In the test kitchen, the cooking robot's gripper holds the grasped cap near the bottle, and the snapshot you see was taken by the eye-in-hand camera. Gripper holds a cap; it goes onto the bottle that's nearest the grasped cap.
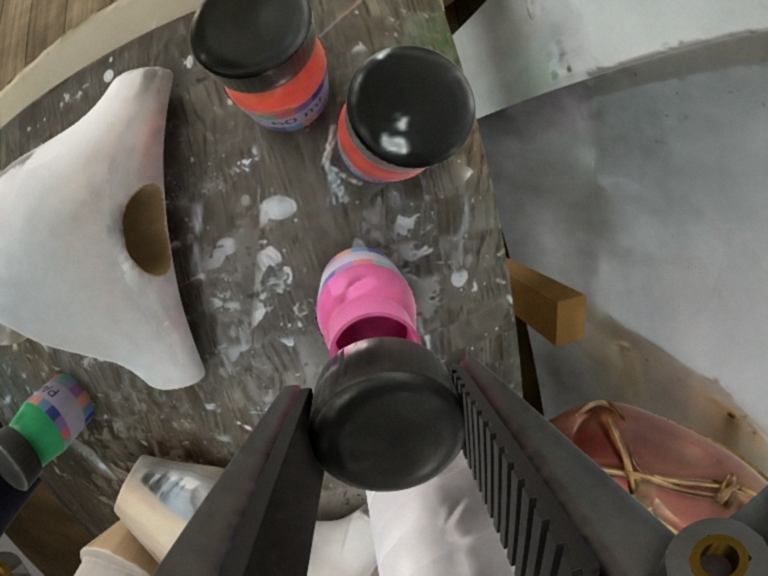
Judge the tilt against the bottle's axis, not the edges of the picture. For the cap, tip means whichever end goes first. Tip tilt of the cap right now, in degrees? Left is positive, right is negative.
-3°

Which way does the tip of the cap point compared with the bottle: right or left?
Right

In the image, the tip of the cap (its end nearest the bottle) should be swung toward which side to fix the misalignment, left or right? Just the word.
left

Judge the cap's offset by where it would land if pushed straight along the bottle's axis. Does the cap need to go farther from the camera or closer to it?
Closer to the camera, by 3.0 mm.
